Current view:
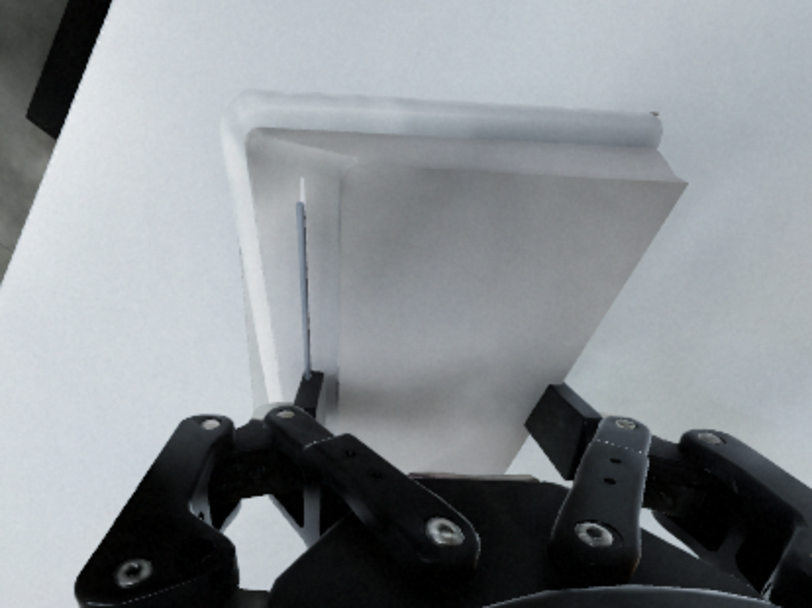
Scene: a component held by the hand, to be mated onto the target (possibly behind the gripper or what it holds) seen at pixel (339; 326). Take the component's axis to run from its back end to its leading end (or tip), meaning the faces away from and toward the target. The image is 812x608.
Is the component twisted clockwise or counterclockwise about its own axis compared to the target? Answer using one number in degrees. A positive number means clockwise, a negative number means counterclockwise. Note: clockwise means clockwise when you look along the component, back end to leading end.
0

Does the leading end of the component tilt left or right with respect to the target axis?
Right

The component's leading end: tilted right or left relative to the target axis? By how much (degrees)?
Right, 5 degrees

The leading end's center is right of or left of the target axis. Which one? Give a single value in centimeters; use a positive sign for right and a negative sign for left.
2.1

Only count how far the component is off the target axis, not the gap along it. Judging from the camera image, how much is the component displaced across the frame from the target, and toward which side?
21 mm toward the right

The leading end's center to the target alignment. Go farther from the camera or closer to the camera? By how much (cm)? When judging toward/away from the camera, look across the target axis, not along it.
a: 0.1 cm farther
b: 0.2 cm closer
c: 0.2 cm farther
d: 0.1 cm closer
c

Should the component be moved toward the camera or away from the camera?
away from the camera

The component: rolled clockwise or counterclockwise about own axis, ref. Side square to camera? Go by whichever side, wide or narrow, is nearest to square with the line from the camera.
Clockwise

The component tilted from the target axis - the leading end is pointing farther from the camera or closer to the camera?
Closer

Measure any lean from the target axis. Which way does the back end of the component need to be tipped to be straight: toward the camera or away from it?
The back end needs to be tipped toward the camera.

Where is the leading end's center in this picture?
[396, 362]

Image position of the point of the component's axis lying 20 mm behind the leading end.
[399, 405]

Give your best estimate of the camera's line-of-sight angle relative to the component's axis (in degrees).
48 degrees

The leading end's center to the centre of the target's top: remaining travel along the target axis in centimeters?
Hard to tell at this size: probably 5.3 to 7.7 cm. A closer look would settle it.

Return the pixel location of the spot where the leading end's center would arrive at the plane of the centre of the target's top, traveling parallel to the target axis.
[381, 315]

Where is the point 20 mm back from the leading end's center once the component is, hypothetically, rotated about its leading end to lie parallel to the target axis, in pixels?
[403, 387]

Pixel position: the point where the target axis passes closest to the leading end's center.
[341, 376]
